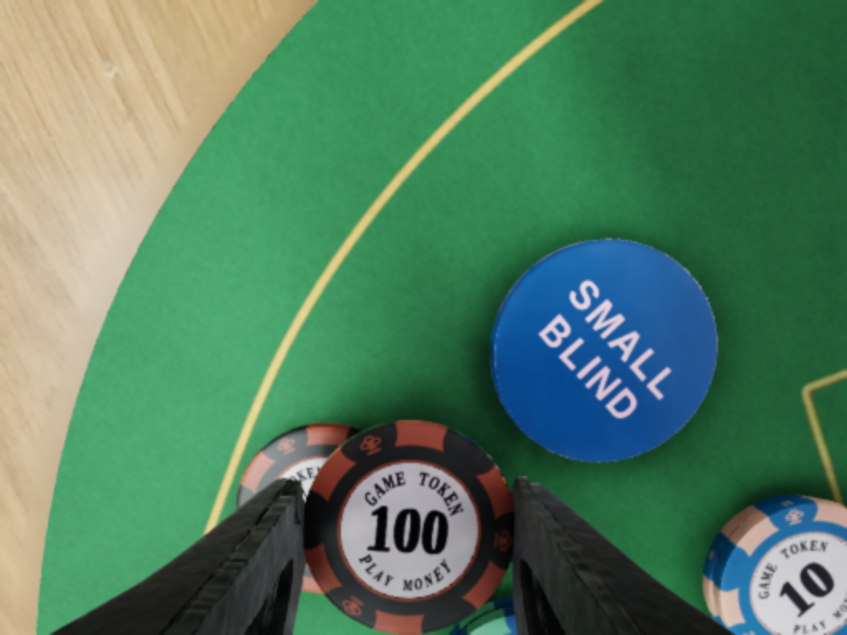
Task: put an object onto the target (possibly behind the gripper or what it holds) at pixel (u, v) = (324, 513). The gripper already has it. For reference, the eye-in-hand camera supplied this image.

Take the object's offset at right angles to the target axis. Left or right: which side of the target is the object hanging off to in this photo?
right
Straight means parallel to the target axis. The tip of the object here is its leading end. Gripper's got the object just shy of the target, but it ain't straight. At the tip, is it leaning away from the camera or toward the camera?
Away
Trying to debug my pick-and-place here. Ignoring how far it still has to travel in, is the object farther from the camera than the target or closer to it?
Closer
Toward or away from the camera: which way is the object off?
Toward the camera
